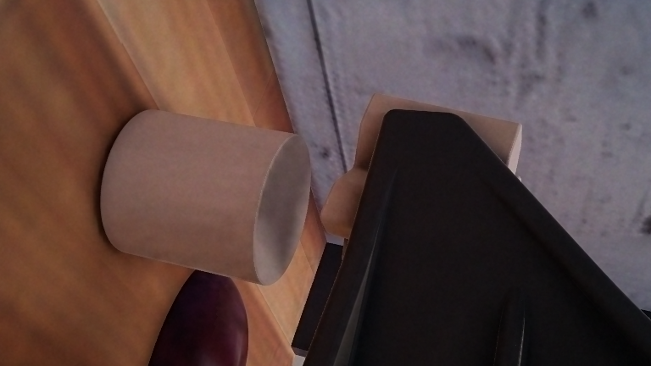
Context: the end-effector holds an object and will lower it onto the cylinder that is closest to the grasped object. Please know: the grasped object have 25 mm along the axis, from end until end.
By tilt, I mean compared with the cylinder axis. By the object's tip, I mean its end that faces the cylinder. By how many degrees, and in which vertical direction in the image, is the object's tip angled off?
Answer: 4.0° up
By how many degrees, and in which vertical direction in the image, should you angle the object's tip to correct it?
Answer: 4.0° down
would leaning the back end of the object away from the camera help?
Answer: yes
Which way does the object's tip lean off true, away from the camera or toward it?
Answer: Away
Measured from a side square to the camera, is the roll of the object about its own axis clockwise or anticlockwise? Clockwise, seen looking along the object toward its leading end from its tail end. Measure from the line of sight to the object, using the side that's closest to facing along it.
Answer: Clockwise
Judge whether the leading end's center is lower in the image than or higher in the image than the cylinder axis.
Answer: Higher
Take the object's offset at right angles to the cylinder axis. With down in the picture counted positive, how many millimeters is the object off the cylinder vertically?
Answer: -6.9 mm
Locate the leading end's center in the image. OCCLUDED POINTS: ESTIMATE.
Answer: (360, 185)
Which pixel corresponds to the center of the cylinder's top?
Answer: (285, 210)
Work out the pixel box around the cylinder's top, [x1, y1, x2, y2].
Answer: [254, 134, 311, 286]
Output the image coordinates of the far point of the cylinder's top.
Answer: (307, 213)
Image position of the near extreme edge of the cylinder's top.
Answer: (258, 207)
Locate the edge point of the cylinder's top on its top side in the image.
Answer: (300, 134)
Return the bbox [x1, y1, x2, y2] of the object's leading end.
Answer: [317, 88, 394, 274]
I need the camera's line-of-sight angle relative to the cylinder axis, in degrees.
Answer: 71.8°
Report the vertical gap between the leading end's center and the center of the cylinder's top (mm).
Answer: 13.3 mm
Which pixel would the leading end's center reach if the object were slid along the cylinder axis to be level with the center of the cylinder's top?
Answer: (289, 172)
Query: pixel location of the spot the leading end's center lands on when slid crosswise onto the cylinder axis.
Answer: (355, 224)
